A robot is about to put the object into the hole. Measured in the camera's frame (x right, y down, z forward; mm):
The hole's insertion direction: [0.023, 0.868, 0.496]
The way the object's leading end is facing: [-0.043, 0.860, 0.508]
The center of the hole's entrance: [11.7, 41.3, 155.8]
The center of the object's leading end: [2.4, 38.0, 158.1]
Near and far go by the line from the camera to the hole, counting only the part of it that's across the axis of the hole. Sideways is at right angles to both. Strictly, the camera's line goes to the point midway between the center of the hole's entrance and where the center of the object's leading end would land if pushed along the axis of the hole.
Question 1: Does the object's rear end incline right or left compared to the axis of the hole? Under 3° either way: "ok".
right

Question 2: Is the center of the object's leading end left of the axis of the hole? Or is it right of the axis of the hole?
left

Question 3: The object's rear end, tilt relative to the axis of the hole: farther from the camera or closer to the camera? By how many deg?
closer, 1°

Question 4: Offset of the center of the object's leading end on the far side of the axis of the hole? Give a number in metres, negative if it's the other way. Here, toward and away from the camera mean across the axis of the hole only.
+0.003
